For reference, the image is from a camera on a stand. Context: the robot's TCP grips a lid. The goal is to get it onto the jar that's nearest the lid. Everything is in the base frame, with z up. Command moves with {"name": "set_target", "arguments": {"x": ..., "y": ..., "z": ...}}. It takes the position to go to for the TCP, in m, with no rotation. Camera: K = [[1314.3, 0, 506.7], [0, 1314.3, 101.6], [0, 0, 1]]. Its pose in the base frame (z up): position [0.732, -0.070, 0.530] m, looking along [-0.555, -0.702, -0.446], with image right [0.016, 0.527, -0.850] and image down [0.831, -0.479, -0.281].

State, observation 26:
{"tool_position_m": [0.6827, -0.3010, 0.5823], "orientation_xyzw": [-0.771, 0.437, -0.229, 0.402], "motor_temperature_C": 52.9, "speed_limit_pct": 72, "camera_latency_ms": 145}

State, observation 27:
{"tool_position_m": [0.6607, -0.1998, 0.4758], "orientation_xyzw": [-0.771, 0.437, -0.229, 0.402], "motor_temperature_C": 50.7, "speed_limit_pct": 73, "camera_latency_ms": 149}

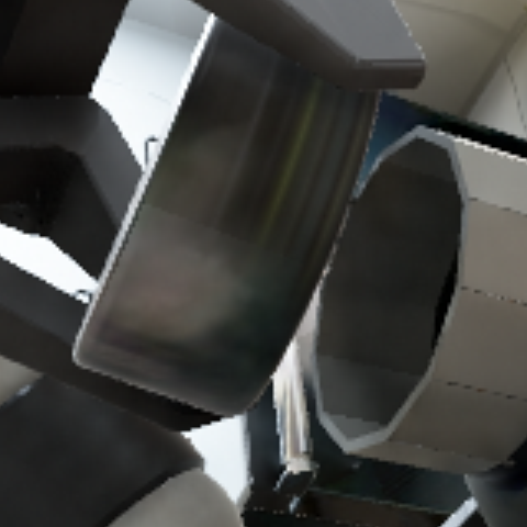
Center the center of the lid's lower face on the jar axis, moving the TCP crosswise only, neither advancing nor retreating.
{"name": "set_target", "arguments": {"x": 0.6646, "y": -0.2004, "z": 0.4758}}
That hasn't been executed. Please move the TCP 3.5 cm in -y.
{"name": "set_target", "arguments": {"x": 0.6607, "y": -0.2348, "z": 0.4758}}
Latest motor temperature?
50.7 C
